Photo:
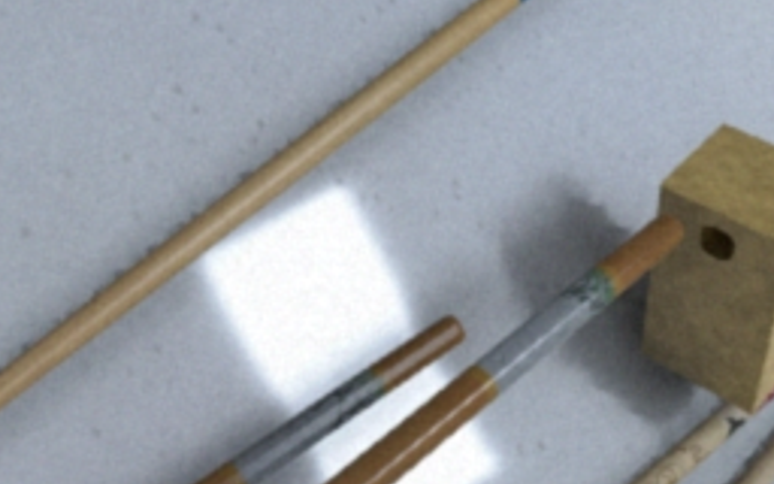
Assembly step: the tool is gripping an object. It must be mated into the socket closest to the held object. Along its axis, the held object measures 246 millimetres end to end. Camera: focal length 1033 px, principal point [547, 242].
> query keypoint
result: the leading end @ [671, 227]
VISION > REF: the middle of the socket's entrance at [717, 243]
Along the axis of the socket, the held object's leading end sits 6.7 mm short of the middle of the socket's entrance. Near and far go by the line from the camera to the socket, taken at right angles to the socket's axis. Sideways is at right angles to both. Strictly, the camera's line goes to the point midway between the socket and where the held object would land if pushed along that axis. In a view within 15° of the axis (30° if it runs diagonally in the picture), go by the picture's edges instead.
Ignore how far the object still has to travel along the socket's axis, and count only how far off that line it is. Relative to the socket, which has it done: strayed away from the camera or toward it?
toward
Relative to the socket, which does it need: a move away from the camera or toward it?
away
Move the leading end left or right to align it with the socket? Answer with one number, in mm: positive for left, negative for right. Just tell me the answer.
-9
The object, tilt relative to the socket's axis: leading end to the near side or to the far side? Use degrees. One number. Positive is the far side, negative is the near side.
0
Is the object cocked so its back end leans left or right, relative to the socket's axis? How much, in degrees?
Left, 4°
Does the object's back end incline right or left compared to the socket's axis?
Left
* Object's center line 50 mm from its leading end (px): [506, 362]
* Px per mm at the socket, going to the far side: 3.2
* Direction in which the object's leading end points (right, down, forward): [0.66, -0.49, 0.57]
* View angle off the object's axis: 49°
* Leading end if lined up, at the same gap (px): [700, 261]
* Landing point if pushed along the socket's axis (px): [688, 209]
